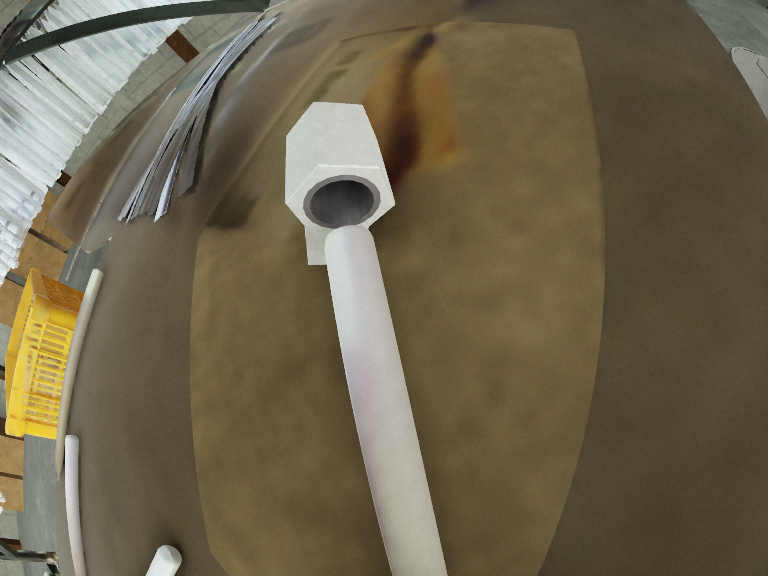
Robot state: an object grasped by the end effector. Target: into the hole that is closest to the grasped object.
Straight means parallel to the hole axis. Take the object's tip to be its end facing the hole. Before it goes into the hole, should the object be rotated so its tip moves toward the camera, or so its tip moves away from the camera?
It should be rotated so its tip moves away from the camera.
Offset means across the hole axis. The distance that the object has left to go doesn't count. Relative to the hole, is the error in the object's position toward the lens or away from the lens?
Toward the lens
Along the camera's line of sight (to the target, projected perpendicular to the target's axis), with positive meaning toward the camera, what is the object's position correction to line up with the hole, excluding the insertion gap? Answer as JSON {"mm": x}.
{"mm": -0.6}
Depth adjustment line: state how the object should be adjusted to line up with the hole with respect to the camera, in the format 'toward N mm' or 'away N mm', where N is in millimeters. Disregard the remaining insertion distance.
away 0.6 mm
